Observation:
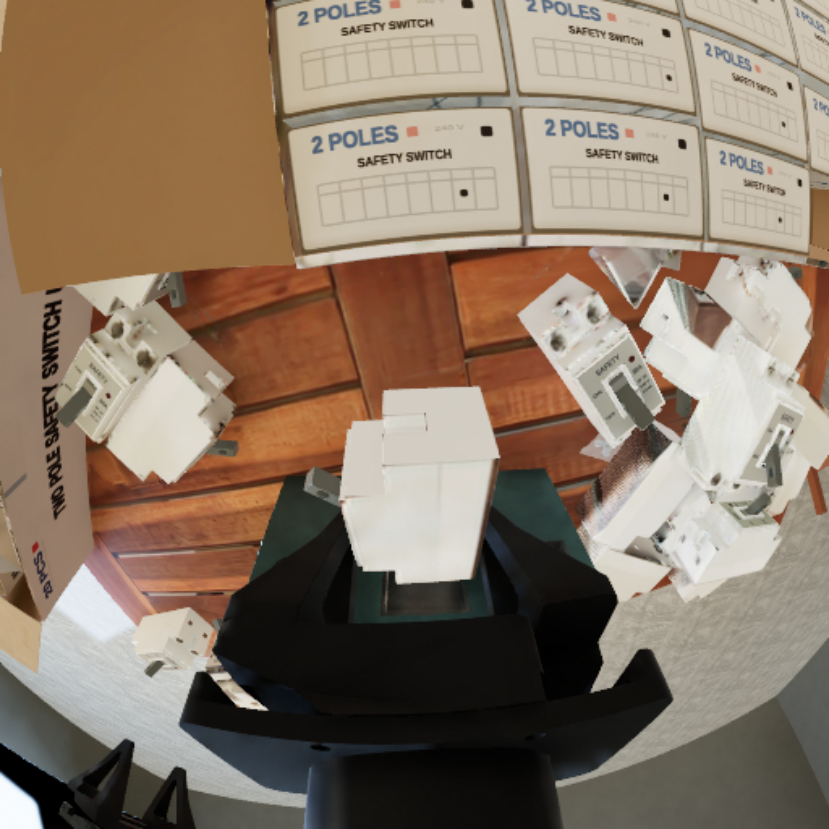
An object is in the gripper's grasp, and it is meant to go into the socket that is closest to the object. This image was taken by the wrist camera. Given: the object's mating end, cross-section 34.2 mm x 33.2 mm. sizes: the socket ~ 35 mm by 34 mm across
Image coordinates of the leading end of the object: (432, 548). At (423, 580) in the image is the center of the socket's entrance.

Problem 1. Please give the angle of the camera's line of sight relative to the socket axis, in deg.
40.4
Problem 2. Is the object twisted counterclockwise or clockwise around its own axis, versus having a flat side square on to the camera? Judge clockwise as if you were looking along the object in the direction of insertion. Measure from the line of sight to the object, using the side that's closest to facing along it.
Counterclockwise
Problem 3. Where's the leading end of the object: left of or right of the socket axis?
Right
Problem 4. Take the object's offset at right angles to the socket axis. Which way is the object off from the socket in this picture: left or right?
right
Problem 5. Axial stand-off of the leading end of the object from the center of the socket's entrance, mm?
9 mm
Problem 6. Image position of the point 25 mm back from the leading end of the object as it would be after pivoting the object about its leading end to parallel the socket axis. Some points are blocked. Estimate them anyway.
(433, 506)
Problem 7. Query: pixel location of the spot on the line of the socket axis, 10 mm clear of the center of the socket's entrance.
(423, 565)
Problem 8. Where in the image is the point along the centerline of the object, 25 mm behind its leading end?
(433, 519)
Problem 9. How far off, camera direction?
11 mm too far from the camera.
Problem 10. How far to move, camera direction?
11 mm toward the camera.
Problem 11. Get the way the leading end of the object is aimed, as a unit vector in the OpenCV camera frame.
[0.03, 0.74, 0.68]
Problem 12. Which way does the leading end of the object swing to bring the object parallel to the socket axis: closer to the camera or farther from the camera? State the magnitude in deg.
15.9 degrees closer
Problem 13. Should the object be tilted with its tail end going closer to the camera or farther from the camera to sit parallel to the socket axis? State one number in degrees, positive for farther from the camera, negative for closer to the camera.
15.9
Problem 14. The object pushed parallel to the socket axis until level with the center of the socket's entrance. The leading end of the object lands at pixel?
(432, 562)
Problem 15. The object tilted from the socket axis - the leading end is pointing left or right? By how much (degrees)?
0.4 degrees right
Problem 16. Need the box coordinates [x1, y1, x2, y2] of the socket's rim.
[384, 551, 466, 612]
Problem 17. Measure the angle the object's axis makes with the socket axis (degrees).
15.9
